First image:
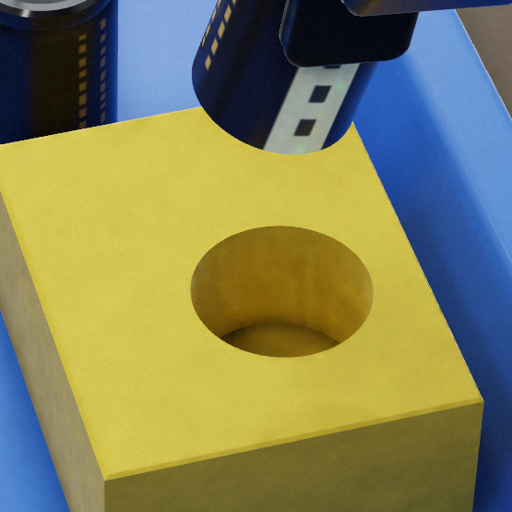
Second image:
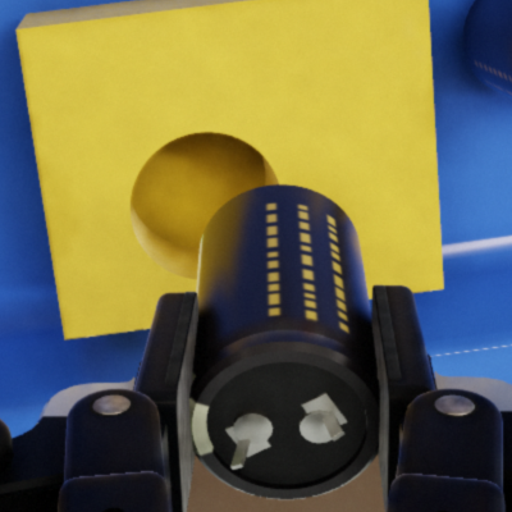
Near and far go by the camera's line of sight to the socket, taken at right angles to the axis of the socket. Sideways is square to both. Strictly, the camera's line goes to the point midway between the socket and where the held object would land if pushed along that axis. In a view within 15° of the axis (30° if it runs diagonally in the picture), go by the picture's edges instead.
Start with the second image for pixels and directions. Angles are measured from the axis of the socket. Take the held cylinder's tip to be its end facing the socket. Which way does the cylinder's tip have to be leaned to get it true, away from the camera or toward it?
Away
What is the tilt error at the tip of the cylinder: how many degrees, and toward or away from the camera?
10° toward the camera
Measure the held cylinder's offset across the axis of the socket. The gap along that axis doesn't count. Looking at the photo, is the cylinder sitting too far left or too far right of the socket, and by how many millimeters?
Too far right, 9.9 mm
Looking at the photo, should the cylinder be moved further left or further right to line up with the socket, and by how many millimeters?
Further left, 9.9 mm
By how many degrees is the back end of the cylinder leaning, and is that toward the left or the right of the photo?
12°, toward the left.
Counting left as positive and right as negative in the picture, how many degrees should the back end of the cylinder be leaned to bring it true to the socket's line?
-12°
